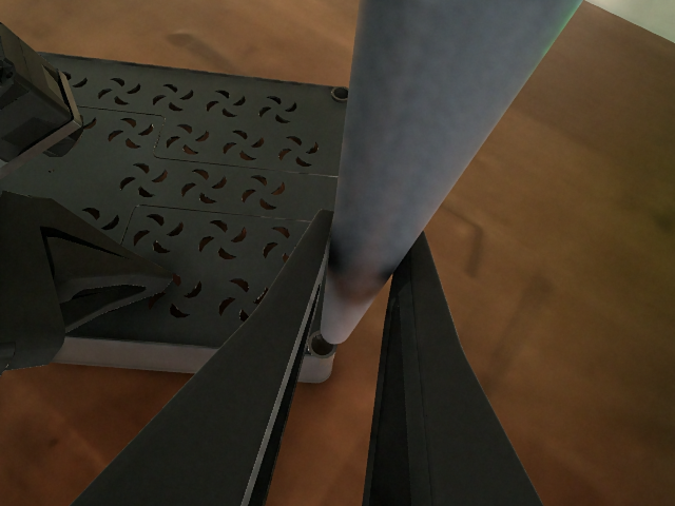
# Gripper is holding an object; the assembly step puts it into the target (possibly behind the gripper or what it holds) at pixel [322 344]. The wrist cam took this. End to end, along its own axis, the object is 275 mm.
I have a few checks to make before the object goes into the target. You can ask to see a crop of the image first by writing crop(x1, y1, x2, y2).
crop(280, 280, 390, 390)
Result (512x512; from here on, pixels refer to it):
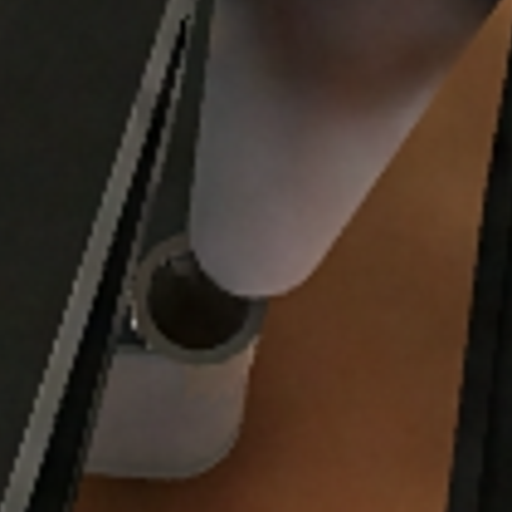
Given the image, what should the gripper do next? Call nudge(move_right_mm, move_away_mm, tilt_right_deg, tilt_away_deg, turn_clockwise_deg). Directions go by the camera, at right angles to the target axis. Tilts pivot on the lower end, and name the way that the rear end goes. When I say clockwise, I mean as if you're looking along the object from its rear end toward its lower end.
nudge(-4.5, -6.7, 0, 11, 0)
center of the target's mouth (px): (199, 297)
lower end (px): (251, 244)
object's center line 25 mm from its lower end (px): (262, 215)
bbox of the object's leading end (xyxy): [200, 192, 302, 296]
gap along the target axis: 3.9 mm
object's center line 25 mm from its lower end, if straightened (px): (270, 174)
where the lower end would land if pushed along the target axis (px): (248, 254)
